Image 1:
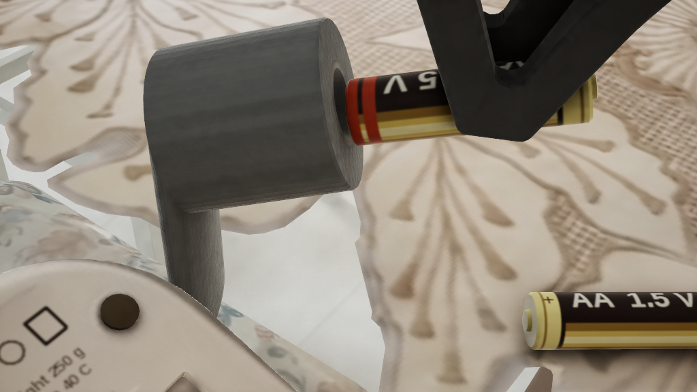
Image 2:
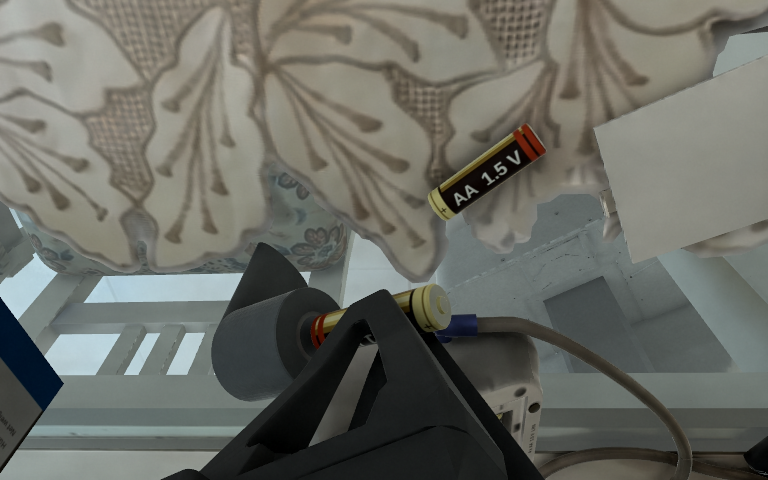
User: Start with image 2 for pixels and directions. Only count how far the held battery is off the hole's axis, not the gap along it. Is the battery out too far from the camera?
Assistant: Yes
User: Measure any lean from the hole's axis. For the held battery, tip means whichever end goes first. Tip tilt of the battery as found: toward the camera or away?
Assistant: As found, the tip is tilted 3° toward the camera.
